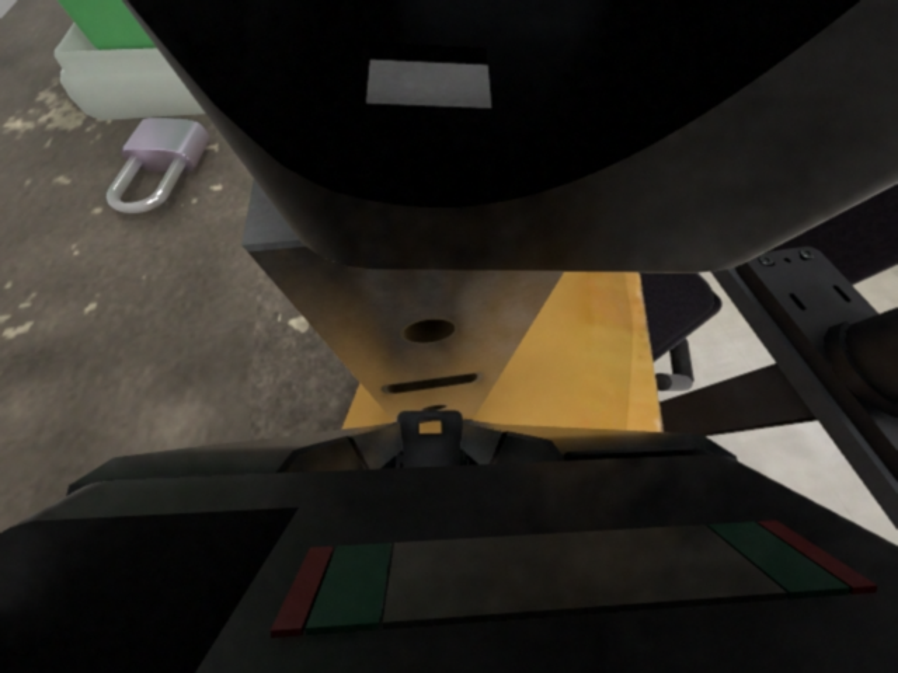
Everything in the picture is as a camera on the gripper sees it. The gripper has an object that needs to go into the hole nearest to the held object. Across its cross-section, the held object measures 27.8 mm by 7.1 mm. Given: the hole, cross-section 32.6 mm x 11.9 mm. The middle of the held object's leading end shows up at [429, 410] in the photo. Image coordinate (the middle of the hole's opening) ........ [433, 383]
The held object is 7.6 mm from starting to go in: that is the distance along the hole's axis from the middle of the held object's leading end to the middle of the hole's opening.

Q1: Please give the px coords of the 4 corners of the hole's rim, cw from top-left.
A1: [384, 385], [479, 372], [475, 382], [389, 394]

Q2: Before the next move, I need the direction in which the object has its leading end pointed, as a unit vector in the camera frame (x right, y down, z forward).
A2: [-0.04, -0.92, 0.38]

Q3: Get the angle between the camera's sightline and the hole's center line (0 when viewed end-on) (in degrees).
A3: 74°

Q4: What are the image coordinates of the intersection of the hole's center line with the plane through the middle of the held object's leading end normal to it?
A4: [435, 404]

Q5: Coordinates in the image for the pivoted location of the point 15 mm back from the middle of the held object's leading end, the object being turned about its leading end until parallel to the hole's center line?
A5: [435, 453]

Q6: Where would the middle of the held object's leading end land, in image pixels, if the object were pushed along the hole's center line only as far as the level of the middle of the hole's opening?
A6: [427, 390]

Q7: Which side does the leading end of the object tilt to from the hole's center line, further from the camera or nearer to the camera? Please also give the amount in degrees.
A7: nearer, 2°

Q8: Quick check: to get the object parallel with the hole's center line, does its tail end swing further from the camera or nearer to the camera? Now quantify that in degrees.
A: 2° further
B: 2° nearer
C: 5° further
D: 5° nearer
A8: B

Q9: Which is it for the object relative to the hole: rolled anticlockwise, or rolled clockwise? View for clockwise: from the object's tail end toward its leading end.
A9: clockwise

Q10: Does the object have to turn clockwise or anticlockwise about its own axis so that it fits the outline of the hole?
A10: anticlockwise

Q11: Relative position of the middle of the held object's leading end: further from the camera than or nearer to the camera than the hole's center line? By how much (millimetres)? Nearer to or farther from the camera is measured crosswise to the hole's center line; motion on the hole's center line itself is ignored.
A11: further, 7.9 mm

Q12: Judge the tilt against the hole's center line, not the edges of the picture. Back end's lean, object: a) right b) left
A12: b

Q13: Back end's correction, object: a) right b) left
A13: a

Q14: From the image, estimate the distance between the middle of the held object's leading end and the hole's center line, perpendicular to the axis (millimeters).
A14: 8.2 mm
